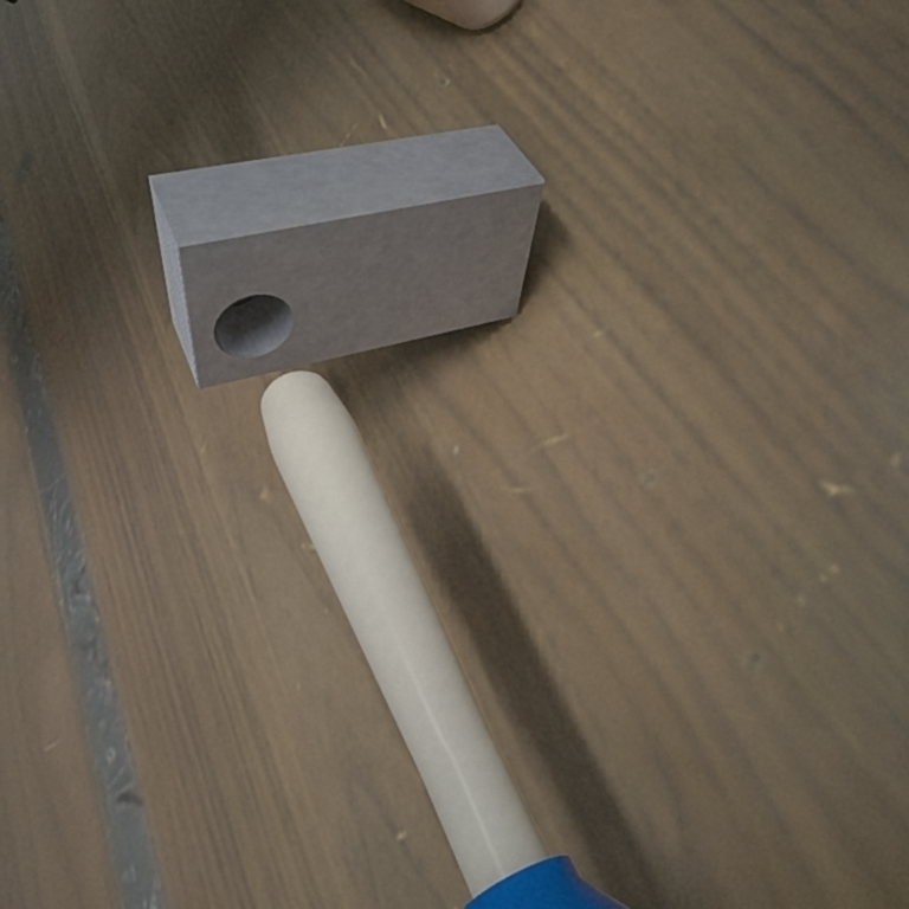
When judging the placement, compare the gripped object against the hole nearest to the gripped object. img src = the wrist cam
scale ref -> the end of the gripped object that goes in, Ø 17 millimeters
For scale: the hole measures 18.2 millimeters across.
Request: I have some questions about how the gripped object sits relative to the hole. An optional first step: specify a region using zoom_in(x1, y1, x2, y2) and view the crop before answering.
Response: zoom_in(50, 190, 510, 650)
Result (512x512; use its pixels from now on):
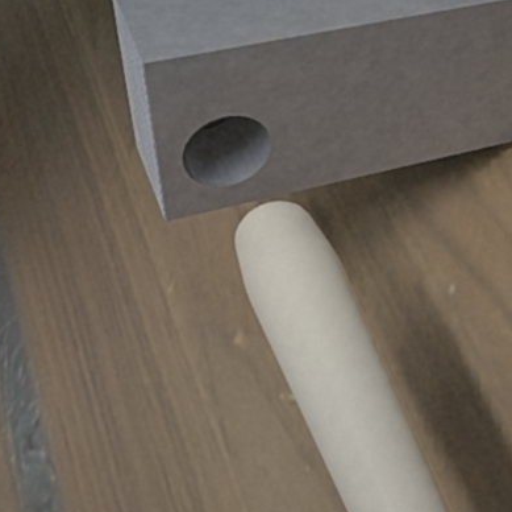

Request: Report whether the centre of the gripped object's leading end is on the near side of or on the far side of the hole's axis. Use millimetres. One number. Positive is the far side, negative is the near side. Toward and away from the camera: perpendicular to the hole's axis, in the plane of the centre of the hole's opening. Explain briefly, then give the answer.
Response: Leading end at (269, 223), hole at (227, 152)
Gap along the axis ≈ 26.0 mm
Pushed straight in, it lands at (227, 132)
Its miss has a component of 18.1 px to the near side
Scale that way ≈ 3.75 px/mm
Offset = 18.1 / 3.75 = 4.8 mm
=> -4.8

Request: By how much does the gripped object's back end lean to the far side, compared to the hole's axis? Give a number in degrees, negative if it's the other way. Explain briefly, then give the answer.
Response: Leading end at (269, 223)
50 mm back along its center line: (366, 441)
If it were straight, that would be at (371, 442)
The difference has a component of 3.1 px to the near side
At about 3.07 px/mm, that's 3.1 / 3.07 = 1.0 mm
Its back end leans asin(1.0 / 50) = 1° that way, so its leading end points to the far side
=> -1

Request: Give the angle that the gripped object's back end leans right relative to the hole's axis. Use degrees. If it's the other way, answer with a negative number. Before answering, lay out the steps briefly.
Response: Leading end at (269, 223)
50 mm back along its center line: (366, 441)
If it were straight, that would be at (371, 442)
The difference has a component of 4.1 px left
At about 6.5 px/mm, that's 4.1 / 6.5 = 0.6 mm
Its back end leans asin(0.6 / 50) = 1° that way, so its leading end points right
=> -1
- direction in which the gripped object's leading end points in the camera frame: [-0.40, -0.72, 0.57]
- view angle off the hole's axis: 44 degrees
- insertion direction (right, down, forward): [-0.42, -0.72, 0.55]
